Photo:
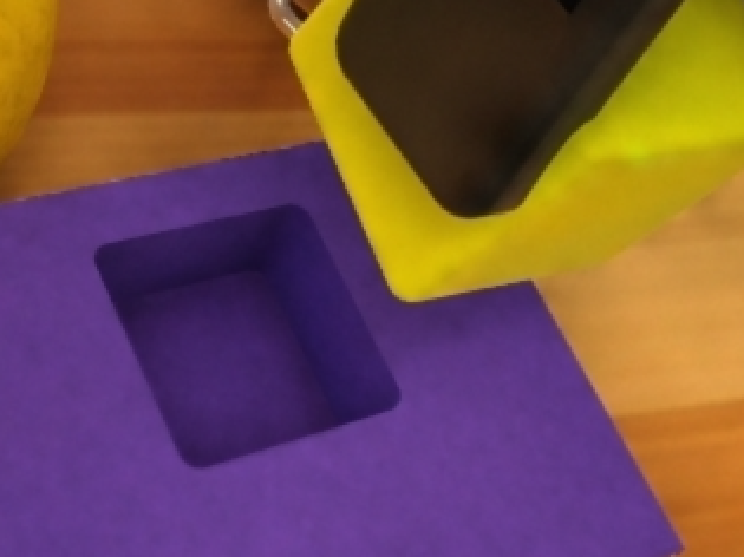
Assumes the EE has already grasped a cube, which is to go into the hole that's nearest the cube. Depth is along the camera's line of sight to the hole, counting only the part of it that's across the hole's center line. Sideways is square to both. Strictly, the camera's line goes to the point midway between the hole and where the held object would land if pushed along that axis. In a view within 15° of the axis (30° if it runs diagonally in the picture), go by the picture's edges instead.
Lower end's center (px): (443, 160)
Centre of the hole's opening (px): (249, 327)
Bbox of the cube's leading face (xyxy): [275, 32, 602, 311]
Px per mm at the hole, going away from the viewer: 6.8
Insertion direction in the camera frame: [-0.32, 0.51, 0.80]
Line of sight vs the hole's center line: 35°
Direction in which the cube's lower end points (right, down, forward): [-0.47, 0.44, 0.77]
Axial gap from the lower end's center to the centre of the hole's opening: 39 mm
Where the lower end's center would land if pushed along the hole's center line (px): (309, 343)

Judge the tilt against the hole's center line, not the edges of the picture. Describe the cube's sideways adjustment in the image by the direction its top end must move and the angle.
Left, 10°

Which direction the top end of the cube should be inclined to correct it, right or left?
It should be inclined to the left.

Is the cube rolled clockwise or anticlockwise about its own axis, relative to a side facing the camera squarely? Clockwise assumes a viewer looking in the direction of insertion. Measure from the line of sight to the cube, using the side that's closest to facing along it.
Clockwise
